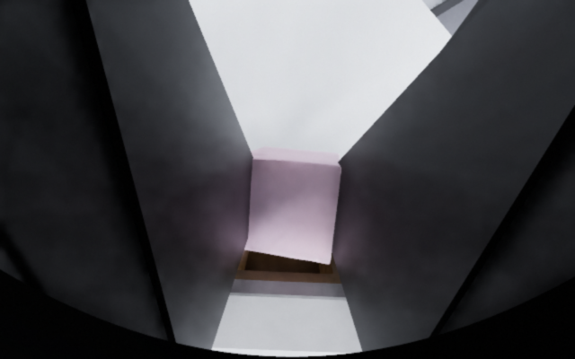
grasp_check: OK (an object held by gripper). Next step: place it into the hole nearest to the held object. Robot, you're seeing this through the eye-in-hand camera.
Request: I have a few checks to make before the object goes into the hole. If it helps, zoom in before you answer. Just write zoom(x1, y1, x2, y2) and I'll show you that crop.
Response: zoom(200, 130, 400, 330)
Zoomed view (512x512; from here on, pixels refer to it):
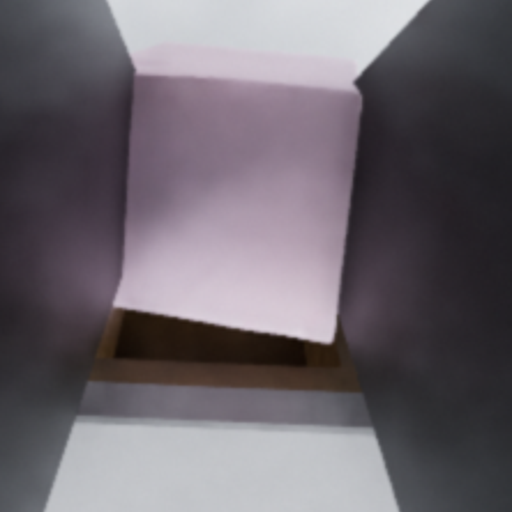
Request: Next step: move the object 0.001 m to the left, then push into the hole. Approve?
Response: No. Swing the object's rear end 9° toward the viewer, pivoting on its leading end. Turn it 11° anticlockwise, as seen from its rear end. Then make that move, and slide it straight in.
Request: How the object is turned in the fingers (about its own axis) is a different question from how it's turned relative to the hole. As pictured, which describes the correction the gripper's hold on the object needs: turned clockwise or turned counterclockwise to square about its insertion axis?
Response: It needs to be turned counterclockwise.
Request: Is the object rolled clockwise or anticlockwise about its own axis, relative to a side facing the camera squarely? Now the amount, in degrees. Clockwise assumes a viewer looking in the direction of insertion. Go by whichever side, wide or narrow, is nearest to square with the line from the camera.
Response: Clockwise, 8°
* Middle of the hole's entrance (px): (216, 282)
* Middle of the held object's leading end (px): (226, 267)
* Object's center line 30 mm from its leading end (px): (241, 88)
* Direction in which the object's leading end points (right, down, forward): [-0.07, 0.96, 0.25]
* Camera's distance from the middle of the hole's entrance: 10.0 cm
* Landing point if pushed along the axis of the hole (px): (225, 285)
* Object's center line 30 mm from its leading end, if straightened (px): (239, 96)
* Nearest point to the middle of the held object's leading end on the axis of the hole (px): (217, 265)
